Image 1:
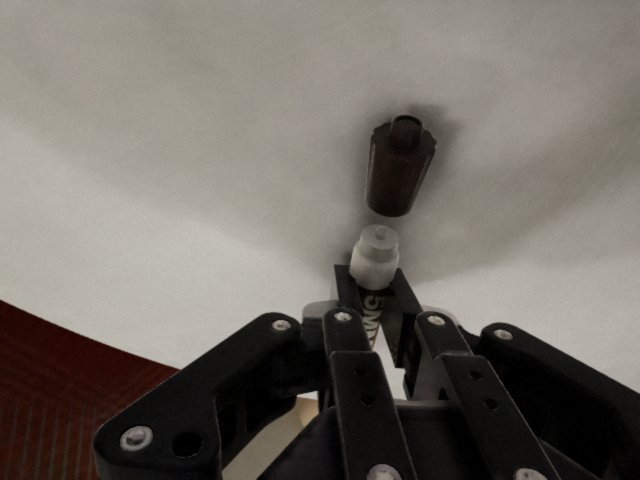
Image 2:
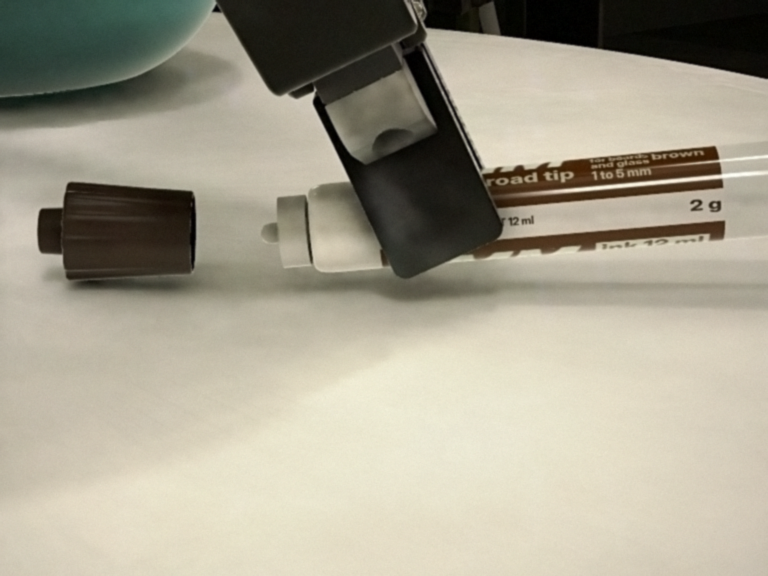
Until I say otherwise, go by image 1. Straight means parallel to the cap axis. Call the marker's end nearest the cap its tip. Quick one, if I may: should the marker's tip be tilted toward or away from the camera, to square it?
Toward
